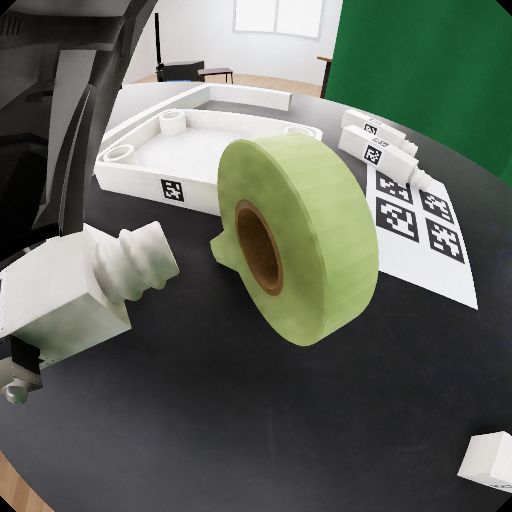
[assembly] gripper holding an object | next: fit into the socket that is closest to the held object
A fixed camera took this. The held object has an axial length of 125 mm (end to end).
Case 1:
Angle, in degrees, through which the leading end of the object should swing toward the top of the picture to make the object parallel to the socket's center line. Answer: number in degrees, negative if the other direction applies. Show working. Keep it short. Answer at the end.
Leading end at (168, 246)
50 mm back along its center line: (54, 302)
If it were straight, that would be at (49, 294)
The difference has a component of 10.0 px toward the bottom of the picture
At about 2.75 px/mm, that's 10.0 / 2.75 = 3.6 mm
Its tail end leans asin(3.6 / 50) = 4° that way, so its leading end points toward the top of the picture
Final answer: -4
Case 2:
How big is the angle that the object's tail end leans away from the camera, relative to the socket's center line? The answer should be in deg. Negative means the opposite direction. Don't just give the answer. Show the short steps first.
If it were straight, the object would be seen about 90° from end-on
It's seen about 91° from end-on
Its tail end leans 91 - 90 = 1° further from the camera, so its leading end points nearer to the camera
Final answer: 1
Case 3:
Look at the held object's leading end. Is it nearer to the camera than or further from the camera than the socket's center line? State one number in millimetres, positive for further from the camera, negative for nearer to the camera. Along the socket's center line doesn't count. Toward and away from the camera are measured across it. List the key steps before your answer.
Leading end at (168, 246), socket at (255, 248)
Gap along the axis ≈ 26.8 mm
Pushed straight in, it lands at (238, 223)
Its miss has a component of 7.9 px further from the camera
Scale that way ≈ 0.9 px/mm
Offset = 7.9 / 0.9 = 8.8 mm
Final answer: 8.8
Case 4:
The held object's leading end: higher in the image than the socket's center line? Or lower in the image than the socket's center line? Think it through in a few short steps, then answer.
Leading end at (168, 246), socket at (255, 248)
Gap along the axis ≈ 26.8 mm
Pushed straight in, it lands at (238, 223)
Its miss has a component of 30.2 px toward the top of the picture
Scale that way ≈ 2.83 px/mm
Offset = 30.2 / 2.83 = 10.7 mm
Final answer: higher
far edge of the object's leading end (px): (170, 248)
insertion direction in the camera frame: [0.88, -0.34, 0.32]
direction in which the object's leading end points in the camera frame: [0.87, -0.41, 0.29]
